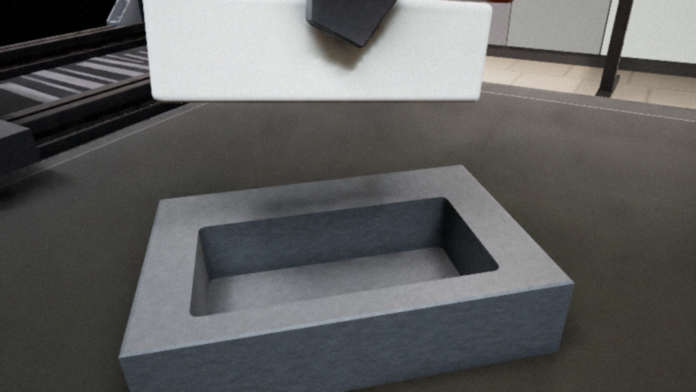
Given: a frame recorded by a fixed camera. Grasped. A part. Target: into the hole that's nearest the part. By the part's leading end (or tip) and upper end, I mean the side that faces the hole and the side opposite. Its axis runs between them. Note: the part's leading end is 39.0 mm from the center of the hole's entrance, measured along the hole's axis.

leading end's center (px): (315, 89)
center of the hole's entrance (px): (338, 246)
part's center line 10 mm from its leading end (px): (316, 45)
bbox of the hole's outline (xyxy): [188, 196, 502, 318]
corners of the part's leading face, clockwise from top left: (167, 75), (424, 78), (481, 104), (151, 104)
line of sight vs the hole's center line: 55 deg
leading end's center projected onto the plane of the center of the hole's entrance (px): (323, 227)
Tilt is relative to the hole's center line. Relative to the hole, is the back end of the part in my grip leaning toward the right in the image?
Yes
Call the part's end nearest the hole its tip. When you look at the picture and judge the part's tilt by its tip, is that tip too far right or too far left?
The tip is too far left.
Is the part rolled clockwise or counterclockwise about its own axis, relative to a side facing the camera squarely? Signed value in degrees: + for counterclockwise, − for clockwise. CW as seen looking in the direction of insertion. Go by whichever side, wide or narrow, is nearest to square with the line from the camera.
+11
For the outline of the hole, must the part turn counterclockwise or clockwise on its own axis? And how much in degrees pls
clockwise, 2 deg
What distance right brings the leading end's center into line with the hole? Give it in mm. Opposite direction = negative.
+3.8
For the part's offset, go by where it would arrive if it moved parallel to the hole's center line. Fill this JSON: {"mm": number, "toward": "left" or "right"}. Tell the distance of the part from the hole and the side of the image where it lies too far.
{"mm": 3.8, "toward": "left"}
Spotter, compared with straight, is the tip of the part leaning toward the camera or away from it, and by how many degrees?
Toward the camera, 7°
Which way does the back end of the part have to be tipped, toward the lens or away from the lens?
Toward the lens
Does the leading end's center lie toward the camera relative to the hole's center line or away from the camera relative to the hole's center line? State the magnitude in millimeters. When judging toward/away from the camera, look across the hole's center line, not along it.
away, 9.7 mm
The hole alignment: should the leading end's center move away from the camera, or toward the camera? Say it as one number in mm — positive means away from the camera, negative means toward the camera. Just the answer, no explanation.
-9.7
